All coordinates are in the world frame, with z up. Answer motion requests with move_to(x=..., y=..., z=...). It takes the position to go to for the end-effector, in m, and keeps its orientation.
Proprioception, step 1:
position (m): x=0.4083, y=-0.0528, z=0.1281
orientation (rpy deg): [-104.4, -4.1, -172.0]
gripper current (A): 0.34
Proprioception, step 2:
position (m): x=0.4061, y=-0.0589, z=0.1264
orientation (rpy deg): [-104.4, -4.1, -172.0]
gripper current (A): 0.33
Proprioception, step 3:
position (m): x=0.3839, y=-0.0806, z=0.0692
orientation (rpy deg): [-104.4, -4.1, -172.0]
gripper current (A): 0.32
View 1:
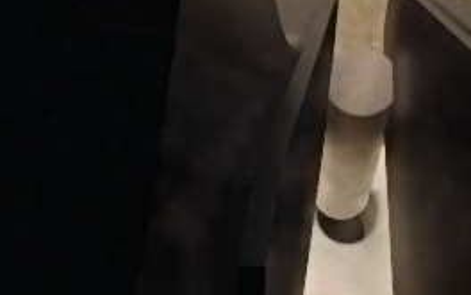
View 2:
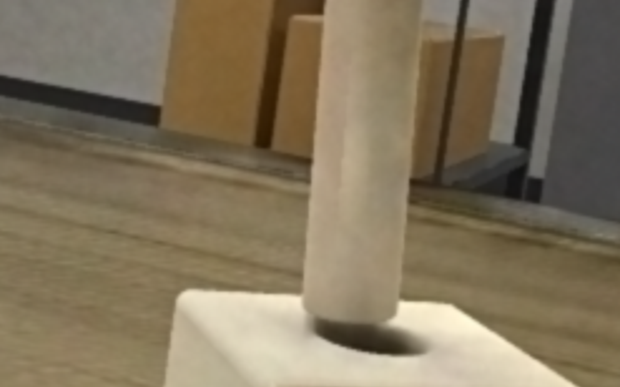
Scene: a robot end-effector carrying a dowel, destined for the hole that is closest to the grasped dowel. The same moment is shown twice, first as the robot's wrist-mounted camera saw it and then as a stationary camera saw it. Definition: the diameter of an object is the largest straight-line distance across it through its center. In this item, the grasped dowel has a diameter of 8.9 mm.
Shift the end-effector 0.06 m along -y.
move_to(x=0.3839, y=-0.1406, z=0.0692)

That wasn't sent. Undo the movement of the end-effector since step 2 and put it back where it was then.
move_to(x=0.4061, y=-0.0589, z=0.1264)
